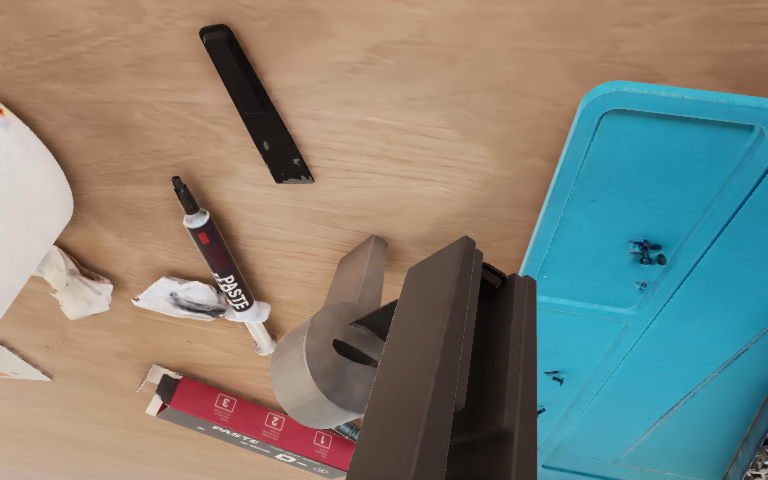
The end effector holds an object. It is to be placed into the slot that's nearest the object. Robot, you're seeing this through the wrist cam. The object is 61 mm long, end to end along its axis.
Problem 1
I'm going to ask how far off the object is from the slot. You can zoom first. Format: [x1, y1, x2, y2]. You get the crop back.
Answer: [300, 290, 410, 400]
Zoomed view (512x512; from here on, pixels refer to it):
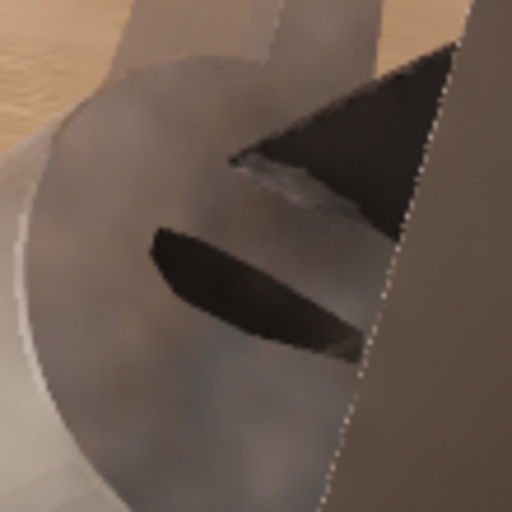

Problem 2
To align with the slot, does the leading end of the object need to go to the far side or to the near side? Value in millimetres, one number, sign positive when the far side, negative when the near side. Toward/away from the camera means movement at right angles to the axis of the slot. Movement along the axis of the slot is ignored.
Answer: -5.1

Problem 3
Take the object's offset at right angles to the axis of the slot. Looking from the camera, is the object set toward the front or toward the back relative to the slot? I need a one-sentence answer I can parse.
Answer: It is set toward the back.

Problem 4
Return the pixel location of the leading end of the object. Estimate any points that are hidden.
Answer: (307, 207)

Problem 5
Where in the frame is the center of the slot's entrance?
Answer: (257, 303)

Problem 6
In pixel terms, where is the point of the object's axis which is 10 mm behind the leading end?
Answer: (387, 170)

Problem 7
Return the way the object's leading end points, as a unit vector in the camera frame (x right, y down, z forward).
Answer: [-0.56, 0.38, 0.74]

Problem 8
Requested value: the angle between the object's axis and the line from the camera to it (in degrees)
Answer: 36°

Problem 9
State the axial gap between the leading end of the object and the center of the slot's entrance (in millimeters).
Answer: 3.5 mm

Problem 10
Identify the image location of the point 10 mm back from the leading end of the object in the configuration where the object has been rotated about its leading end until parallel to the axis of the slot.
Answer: (388, 161)

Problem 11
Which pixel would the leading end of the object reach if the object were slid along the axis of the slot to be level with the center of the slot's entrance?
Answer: (280, 222)
